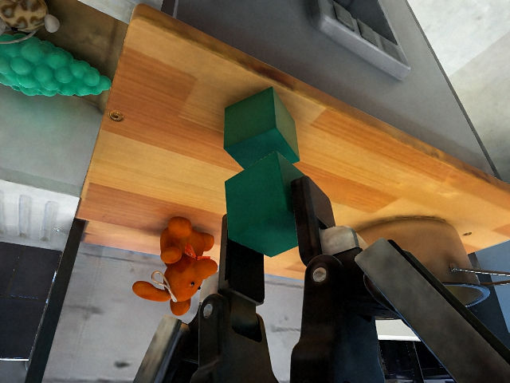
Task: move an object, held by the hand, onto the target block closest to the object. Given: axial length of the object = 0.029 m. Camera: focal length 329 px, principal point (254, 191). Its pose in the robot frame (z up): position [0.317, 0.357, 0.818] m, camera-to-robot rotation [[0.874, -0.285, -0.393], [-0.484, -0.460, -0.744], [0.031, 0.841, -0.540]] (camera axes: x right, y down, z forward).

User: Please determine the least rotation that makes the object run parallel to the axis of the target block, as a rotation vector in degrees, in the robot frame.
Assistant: [0, -5, 0]

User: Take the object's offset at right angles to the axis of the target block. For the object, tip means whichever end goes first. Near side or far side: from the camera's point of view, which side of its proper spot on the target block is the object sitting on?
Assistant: Near side

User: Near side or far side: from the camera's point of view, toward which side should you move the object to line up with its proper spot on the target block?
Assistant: Far side

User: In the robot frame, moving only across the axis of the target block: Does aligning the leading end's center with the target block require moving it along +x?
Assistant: no

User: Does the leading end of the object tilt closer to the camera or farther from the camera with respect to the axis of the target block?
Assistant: farther

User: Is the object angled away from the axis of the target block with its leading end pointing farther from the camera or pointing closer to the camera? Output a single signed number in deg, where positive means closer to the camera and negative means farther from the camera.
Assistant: -3

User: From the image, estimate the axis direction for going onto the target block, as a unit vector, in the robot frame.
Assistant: [0.00, 0.00, -1.00]

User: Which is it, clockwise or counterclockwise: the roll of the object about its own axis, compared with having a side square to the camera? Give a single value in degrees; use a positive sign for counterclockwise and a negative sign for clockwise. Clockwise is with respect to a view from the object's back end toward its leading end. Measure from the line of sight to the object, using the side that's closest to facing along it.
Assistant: 31

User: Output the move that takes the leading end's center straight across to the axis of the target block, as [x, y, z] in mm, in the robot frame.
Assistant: [-4.7, -5.0, 0.0]

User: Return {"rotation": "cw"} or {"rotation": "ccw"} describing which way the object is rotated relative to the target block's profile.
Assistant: {"rotation": "ccw"}
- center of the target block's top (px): (262, 155)
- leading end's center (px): (268, 180)
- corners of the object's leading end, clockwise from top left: (223, 181), (275, 149), (311, 179), (262, 205)
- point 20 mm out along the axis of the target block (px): (264, 188)
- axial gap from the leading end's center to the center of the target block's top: 20 mm
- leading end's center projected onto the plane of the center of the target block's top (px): (266, 146)
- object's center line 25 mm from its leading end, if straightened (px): (271, 229)
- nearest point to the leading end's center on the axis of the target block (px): (264, 188)
